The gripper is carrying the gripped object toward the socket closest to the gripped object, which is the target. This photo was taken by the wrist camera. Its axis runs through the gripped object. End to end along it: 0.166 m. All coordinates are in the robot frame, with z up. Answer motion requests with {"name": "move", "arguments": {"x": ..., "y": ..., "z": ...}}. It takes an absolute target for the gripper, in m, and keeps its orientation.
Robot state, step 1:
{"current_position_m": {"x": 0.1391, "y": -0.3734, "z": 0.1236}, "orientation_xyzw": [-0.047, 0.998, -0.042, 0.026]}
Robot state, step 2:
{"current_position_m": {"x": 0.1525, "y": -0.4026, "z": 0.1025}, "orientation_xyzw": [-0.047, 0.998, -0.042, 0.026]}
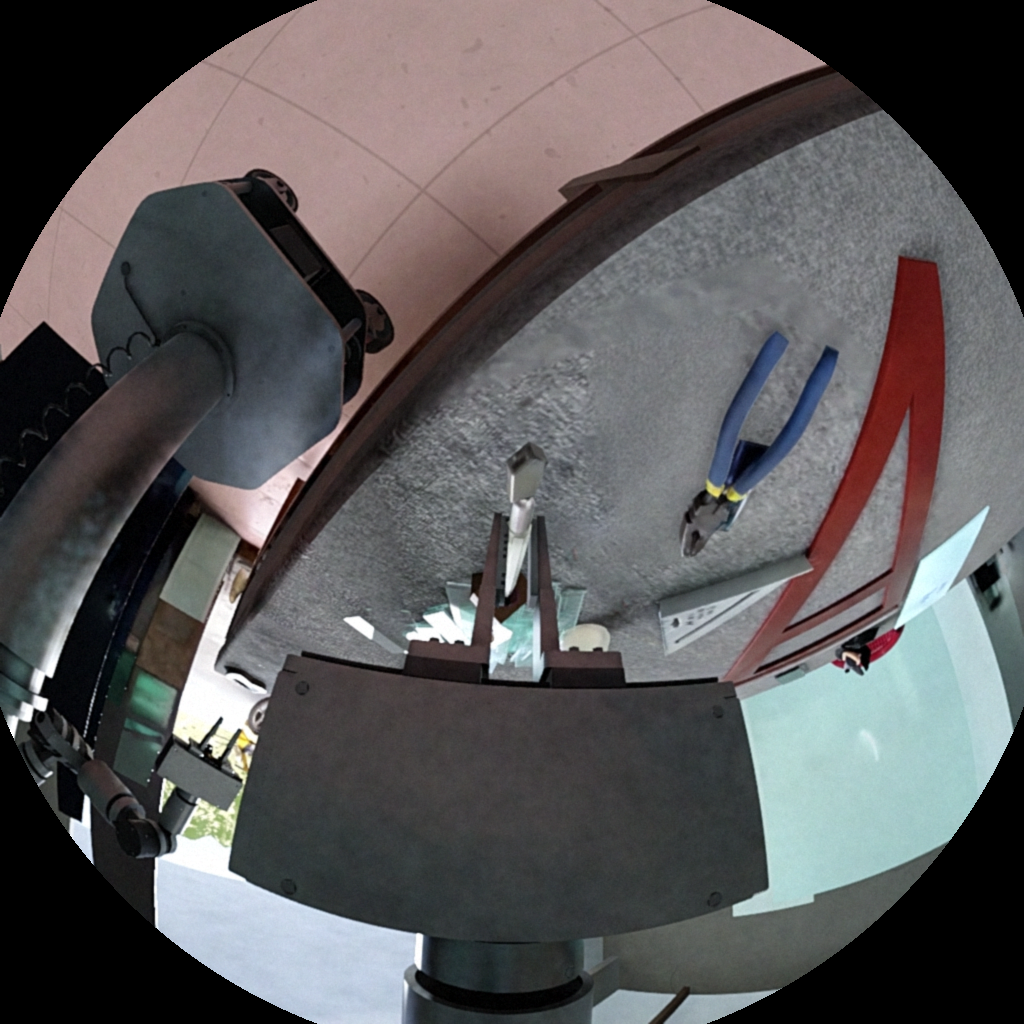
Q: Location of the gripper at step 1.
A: {"x": 0.1391, "y": -0.3734, "z": 0.1236}
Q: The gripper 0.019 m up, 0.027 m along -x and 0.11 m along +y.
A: {"name": "move", "arguments": {"x": 0.1255, "y": -0.2926, "z": 0.1215}}
